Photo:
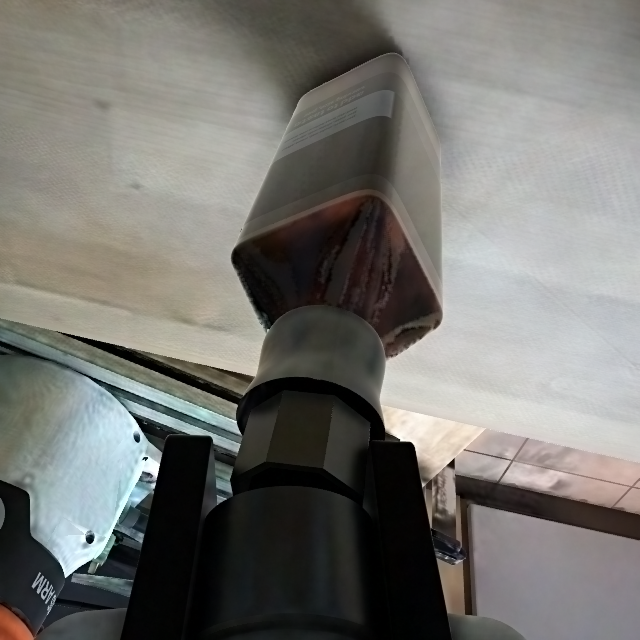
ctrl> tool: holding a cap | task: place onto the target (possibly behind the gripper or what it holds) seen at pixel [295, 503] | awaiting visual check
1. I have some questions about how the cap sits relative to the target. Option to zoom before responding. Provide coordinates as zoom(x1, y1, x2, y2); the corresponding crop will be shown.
zoom(140, 400, 380, 640)
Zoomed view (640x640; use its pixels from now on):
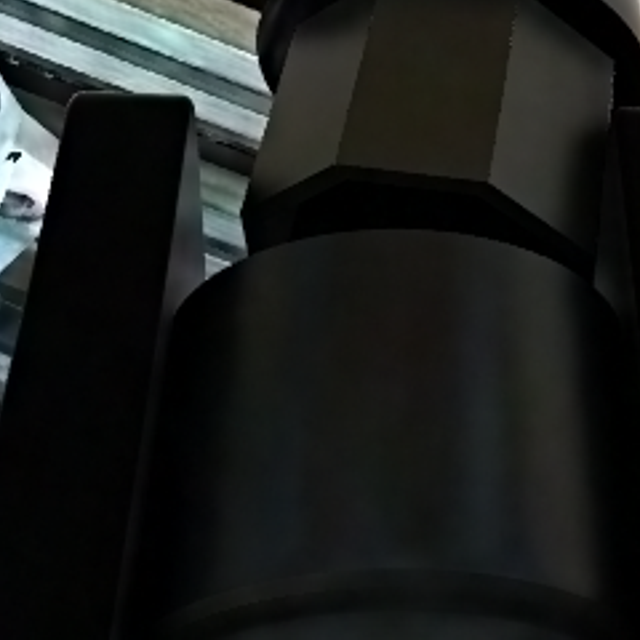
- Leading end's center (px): (398, 357)
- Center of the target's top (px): (415, 275)
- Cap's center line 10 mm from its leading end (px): (394, 532)
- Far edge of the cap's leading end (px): (377, 463)
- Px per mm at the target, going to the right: 16.9
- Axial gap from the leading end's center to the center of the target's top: 4.1 mm
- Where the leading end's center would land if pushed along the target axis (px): (410, 294)
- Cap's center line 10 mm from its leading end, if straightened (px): (363, 530)
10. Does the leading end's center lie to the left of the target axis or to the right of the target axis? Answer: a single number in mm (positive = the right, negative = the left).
-0.1
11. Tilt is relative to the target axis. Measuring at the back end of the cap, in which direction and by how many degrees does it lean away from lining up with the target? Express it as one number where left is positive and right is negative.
-10°
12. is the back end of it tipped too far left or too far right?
right
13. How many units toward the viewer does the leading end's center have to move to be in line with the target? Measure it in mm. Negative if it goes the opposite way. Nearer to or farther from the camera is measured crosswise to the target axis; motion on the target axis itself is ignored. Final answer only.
2.3
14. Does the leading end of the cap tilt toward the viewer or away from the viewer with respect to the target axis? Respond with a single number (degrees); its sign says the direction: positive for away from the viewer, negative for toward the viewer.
1
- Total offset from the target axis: 2.3 mm
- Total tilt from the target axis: 10 degrees
